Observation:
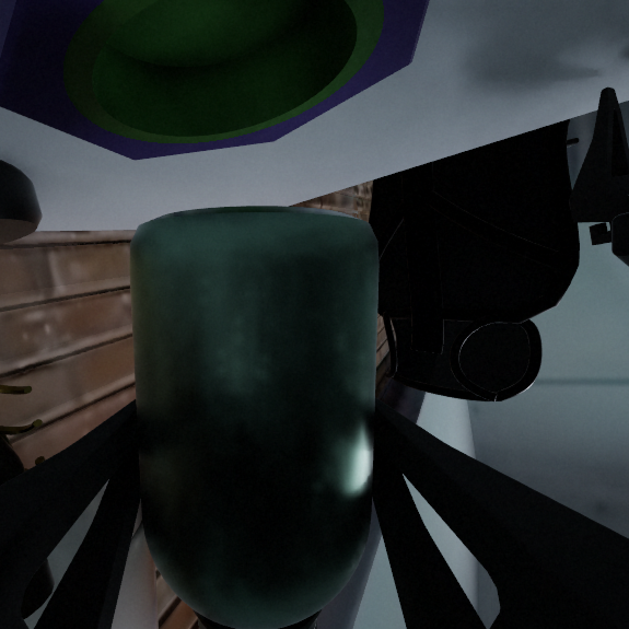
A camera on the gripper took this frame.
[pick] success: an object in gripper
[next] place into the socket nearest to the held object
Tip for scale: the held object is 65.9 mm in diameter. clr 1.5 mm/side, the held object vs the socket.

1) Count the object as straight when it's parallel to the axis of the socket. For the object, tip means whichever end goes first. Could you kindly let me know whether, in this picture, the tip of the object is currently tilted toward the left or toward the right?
The tip is tilted toward the right.
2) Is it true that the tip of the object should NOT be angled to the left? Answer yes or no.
no
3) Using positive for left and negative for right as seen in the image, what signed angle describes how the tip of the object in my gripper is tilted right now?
-11°
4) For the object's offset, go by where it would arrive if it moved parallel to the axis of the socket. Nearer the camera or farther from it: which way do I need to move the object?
Farther from it.
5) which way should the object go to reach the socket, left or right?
right
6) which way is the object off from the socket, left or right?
left
